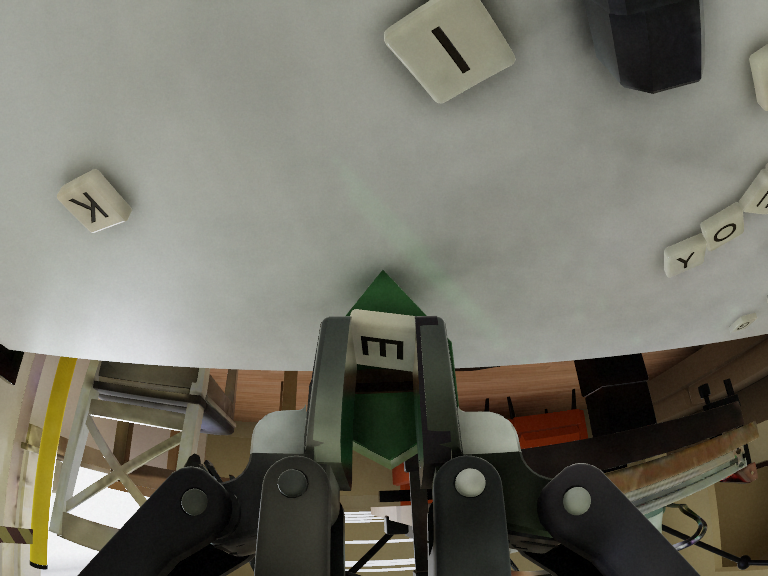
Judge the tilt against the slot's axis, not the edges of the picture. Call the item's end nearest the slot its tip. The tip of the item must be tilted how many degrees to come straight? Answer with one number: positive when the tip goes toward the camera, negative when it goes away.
-14°
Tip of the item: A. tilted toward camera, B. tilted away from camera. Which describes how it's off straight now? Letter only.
A
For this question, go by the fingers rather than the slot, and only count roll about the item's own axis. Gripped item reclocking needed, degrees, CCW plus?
+11°
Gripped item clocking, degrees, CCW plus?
-11°
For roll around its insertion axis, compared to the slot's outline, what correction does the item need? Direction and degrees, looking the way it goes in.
Counterclockwise 12°
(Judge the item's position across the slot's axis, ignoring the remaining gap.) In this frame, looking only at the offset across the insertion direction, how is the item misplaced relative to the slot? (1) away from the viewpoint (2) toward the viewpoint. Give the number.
1
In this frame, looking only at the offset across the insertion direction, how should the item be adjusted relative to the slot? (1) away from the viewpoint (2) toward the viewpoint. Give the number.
2
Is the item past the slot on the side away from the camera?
Yes
